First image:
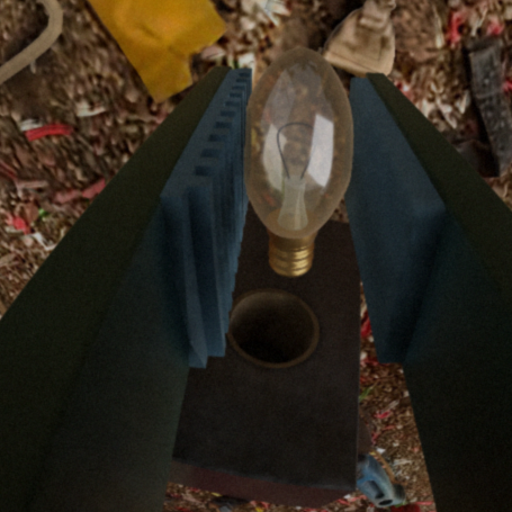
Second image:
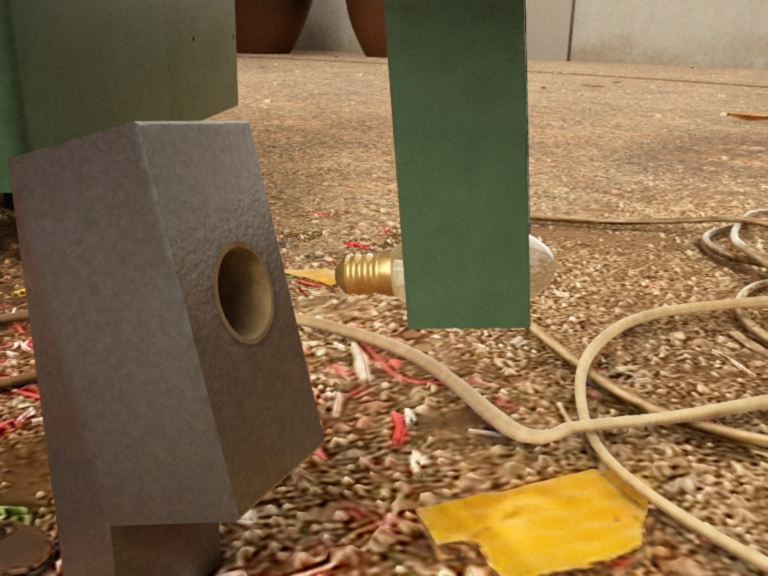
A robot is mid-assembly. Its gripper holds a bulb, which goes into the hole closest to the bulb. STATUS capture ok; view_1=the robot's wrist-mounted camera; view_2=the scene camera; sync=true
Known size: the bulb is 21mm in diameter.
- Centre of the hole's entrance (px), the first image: (272, 325)
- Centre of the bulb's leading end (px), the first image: (289, 271)
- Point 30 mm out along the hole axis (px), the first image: (296, 253)
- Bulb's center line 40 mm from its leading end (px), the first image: (300, 93)
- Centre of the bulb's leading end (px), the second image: (336, 275)
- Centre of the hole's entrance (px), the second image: (245, 292)
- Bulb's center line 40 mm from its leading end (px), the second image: (518, 267)
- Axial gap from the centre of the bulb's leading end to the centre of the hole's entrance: 24 mm
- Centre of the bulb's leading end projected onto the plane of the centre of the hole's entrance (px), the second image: (245, 291)
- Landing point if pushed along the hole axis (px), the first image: (272, 326)
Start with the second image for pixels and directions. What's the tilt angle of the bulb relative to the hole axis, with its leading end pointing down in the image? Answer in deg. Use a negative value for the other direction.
-7
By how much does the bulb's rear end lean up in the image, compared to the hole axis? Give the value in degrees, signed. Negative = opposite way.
-7
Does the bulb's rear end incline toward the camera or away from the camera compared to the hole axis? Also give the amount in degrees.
Away, 10 degrees
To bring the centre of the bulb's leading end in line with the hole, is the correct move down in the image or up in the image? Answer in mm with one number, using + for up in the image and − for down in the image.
0
